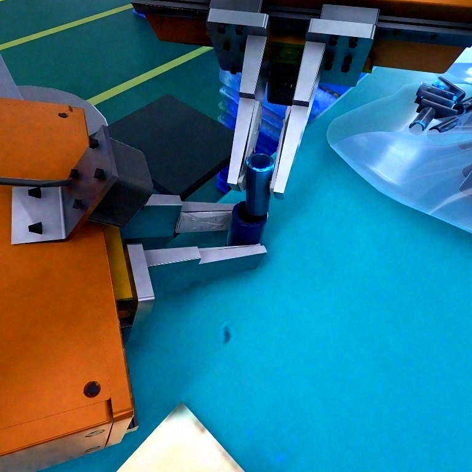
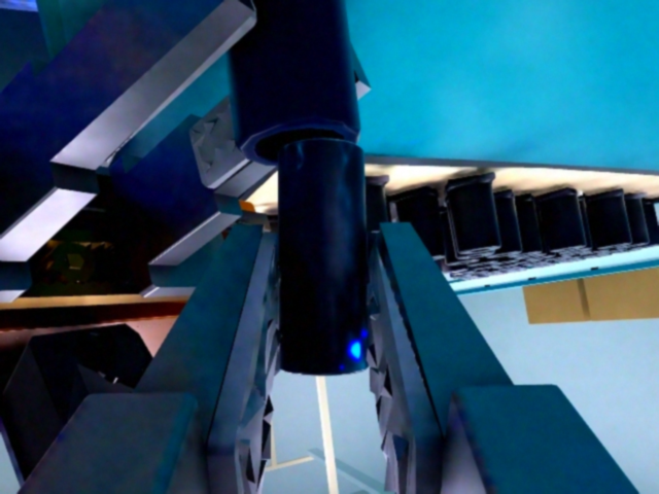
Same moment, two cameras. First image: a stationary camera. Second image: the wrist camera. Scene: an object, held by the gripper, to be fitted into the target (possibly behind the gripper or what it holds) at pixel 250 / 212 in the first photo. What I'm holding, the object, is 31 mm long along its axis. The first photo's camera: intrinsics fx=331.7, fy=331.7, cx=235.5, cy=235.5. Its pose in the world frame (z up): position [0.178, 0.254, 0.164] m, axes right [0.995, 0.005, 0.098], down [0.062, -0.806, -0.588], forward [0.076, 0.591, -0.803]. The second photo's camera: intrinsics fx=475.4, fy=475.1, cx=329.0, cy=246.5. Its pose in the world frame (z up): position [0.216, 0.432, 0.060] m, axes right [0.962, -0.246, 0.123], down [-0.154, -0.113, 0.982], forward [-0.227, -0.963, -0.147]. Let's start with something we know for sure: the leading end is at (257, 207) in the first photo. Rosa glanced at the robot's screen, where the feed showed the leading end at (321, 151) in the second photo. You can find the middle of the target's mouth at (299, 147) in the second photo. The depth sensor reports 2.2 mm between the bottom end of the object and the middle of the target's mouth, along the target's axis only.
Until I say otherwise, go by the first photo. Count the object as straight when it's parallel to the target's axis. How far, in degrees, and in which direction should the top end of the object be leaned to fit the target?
6° to the right
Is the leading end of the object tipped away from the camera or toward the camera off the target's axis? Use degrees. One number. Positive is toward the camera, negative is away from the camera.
-2
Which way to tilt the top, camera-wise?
Away from the camera.
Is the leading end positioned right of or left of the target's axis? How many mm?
right, 3.2 mm
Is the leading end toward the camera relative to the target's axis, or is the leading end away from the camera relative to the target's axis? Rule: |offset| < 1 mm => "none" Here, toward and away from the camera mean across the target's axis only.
away
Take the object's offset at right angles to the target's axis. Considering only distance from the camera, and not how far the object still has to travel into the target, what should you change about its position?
Move it closer to the camera
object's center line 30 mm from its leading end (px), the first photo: (260, 163)
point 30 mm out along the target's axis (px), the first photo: (258, 169)
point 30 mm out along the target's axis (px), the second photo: (323, 346)
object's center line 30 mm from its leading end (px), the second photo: (324, 361)
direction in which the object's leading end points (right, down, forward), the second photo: [-0.02, -0.99, 0.11]
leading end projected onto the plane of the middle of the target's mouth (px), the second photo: (319, 137)
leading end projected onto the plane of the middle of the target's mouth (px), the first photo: (257, 209)
